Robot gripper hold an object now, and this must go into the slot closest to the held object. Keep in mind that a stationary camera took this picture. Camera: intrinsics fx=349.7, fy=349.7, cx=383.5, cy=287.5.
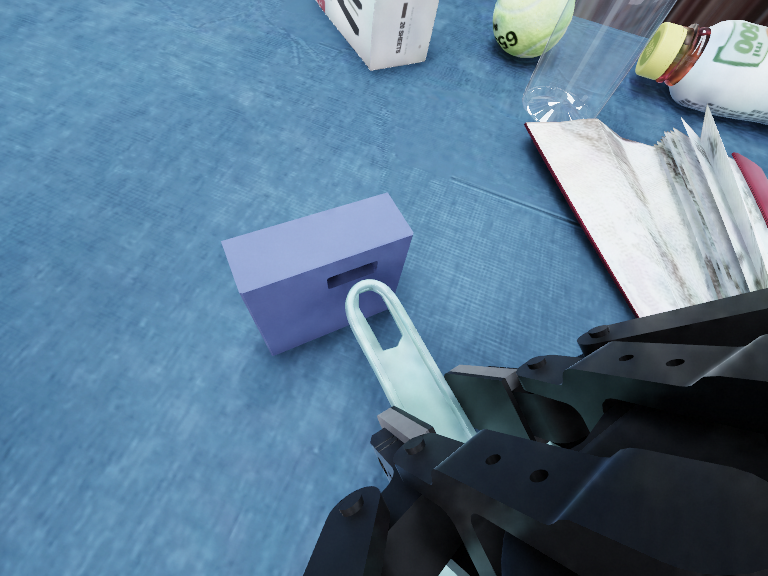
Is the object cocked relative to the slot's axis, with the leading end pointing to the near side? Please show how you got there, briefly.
If it were straight, the object would be seen about 65° from end-on
It's seen about 77° from end-on
Its back end leans 77 - 65 = 12° to the far side, so its leading end points to the near side
So: yes
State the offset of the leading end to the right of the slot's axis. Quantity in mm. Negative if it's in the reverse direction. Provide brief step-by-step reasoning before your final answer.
Leading end at (358, 283), slot at (353, 274)
Gap along the axis ≈ 4.6 mm
Pushed straight in, it lands at (353, 274)
Its miss has a component of 0.6 px right
Scale that way ≈ 2.48 px/mm
Offset = 0.6 / 2.48 = 0.2 mm
So: +0.2
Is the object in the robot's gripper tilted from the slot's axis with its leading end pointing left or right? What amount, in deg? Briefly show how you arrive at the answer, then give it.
Leading end at (358, 283)
50 mm back along its center line: (422, 397)
If it were straight, that would be at (419, 400)
The difference has a component of 4.2 px right
At about 2.79 px/mm, that's 4.2 / 2.79 = 1.5 mm
Its back end leans asin(1.5 / 50) = 2° that way, so its leading end points left
So: left, 2 degrees
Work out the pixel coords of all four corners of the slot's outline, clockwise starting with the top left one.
(327, 278), (378, 260), (376, 271), (327, 289)
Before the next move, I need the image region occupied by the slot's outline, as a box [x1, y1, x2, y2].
[327, 260, 378, 289]
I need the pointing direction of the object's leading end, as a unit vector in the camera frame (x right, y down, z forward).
[-0.49, -0.85, 0.17]
